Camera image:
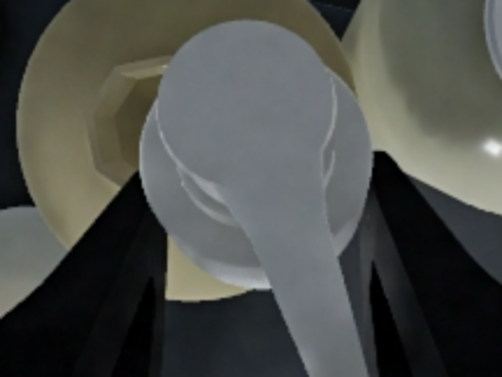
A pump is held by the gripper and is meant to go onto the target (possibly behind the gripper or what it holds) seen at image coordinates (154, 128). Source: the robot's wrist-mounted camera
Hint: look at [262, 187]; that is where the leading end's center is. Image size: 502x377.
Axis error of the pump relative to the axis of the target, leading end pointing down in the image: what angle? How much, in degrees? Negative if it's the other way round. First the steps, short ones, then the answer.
Leading end at [262, 187]
30 mm back along its center line: [250, 128]
If it were straight, that would be at [248, 209]
The difference has a component of 80.1 px up in the image
At about 9.12 px/mm, that's 80.1 / 9.12 = 8.8 mm
Its tail end leans asin(8.8 / 30) = 17° that way, so its leading end points down in the image
Final answer: +17
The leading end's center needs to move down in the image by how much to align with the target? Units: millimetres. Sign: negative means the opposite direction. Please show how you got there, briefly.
Leading end at [262, 187], target at [154, 128]
Gap along the axis ≈ 12.8 mm
Pushed straight on, it lands at [266, 181]
Its miss has a component of 51.4 px down in the image
Scale that way ≈ 6.23 px/mm
Offset = 51.4 / 6.23 = 8.3 mm
Final answer: -8.3
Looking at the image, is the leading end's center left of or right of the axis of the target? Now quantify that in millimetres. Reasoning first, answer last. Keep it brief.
Leading end at [262, 187], target at [154, 128]
Gap along the axis ≈ 12.8 mm
Pushed straight on, it lands at [266, 181]
Its miss has a component of 111.6 px right
Scale that way ≈ 6.22 px/mm
Offset = 111.6 / 6.22 = 17.9 mm
Final answer: 17.9 mm right
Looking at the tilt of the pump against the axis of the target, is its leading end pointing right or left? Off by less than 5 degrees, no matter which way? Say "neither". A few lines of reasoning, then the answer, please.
Leading end at [262, 187]
30 mm back along its center line: [250, 128]
If it were straight, that would be at [248, 209]
The difference has a component of 1.0 px right
At about 9.16 px/mm, that's 1.0 / 9.16 = 0.1 mm
Its tail end leans asin(0.1 / 30) = 0° that way
Final answer: neither
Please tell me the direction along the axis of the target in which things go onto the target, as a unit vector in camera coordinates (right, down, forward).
[0.02, 0.15, 0.99]
